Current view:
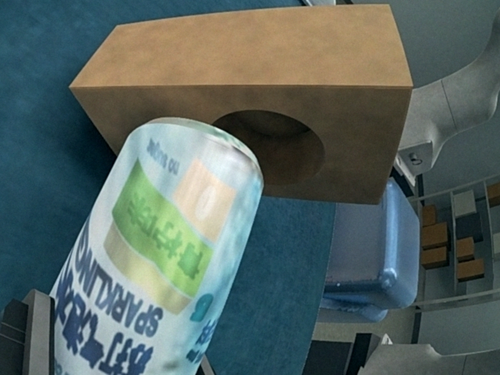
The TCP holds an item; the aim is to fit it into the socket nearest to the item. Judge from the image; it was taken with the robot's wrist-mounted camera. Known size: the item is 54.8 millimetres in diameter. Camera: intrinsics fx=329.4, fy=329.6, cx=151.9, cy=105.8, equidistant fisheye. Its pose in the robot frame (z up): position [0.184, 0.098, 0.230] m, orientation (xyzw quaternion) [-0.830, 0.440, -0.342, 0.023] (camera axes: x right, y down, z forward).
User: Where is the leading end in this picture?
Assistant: [199, 152]
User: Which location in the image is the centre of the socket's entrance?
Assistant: [264, 152]
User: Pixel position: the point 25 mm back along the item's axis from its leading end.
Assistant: [176, 211]
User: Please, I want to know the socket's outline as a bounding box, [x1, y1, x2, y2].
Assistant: [205, 109, 325, 185]
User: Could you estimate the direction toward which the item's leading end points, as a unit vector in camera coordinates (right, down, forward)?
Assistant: [0.39, -0.79, 0.48]
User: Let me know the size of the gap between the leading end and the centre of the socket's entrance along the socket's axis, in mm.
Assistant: 19
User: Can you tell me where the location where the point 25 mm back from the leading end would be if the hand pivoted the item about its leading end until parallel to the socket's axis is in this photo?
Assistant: [177, 209]
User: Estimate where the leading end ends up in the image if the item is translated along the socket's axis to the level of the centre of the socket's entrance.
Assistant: [212, 117]
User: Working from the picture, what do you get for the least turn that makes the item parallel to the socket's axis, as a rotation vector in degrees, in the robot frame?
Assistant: [0, 6, -4]
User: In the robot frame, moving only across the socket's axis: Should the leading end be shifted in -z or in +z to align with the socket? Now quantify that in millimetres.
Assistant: 6 mm +z
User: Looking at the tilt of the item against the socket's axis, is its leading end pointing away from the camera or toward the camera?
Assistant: toward
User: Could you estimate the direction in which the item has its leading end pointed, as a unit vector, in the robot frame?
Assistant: [0.99, 0.07, 0.11]
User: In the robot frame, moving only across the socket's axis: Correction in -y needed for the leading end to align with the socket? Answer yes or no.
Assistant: yes
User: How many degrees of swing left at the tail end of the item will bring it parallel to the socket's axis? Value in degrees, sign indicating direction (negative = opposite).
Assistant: -1
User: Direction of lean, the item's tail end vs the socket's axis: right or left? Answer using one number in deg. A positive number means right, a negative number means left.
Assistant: -1
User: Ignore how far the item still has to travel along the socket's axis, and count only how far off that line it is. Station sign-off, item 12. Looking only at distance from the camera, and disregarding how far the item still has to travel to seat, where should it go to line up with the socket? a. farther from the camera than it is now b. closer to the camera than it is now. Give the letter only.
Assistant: a
